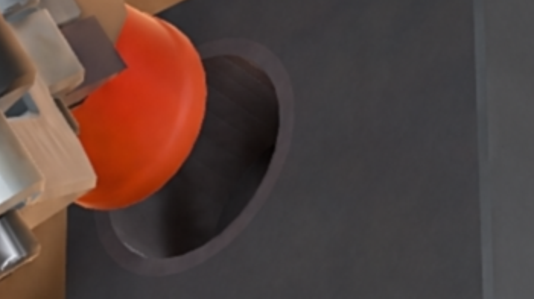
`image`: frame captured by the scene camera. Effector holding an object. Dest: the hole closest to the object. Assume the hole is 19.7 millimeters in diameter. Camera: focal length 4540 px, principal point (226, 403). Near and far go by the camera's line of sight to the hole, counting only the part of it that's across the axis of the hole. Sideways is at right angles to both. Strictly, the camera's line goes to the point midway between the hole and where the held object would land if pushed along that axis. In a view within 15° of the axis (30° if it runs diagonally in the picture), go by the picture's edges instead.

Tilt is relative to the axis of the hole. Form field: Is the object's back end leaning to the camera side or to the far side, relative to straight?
The back end leans 9° to the camera side.
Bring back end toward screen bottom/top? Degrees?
Toward screen top, 3°
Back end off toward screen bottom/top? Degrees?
Toward screen bottom, 3°
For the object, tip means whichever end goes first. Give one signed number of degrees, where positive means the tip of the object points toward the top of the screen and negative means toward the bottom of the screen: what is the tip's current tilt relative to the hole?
3
